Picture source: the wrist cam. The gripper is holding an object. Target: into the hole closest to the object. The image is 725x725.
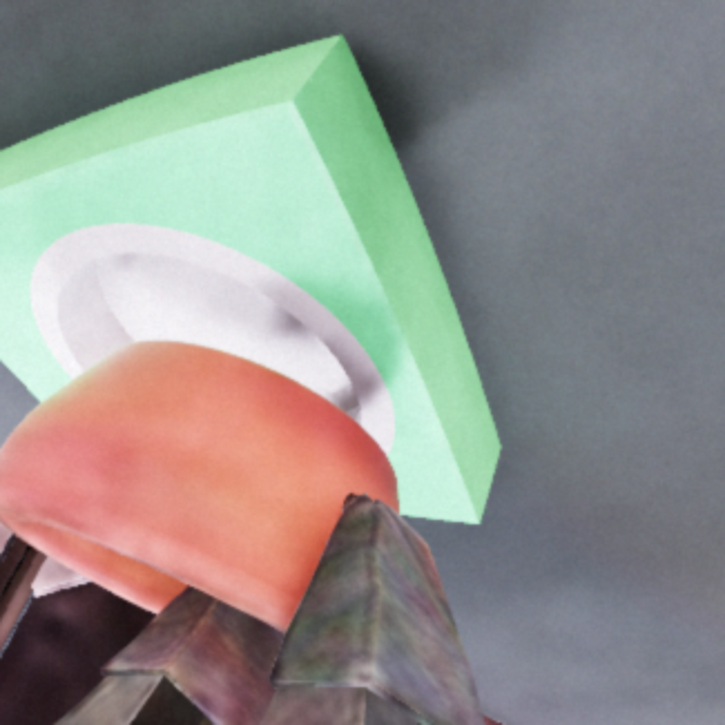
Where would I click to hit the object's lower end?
(249, 430)

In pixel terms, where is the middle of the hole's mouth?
(201, 378)

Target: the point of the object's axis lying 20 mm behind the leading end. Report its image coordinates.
(200, 534)

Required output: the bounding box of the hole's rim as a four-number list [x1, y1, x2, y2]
[56, 253, 360, 474]

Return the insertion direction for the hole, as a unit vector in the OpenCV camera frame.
[0.39, -0.82, 0.42]

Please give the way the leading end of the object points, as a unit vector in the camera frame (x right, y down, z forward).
[0.40, -0.86, 0.30]

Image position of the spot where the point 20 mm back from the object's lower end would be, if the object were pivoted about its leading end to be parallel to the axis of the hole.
(200, 529)

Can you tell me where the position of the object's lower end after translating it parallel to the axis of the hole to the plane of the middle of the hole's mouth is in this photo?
(292, 345)

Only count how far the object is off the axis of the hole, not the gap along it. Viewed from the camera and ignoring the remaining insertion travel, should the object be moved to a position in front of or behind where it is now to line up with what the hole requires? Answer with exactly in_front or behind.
behind

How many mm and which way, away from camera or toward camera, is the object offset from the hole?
26.7 mm toward the camera.

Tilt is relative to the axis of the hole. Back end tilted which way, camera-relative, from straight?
Away from the camera.

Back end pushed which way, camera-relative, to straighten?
Toward the camera.

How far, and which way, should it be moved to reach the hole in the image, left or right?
12.7 mm left
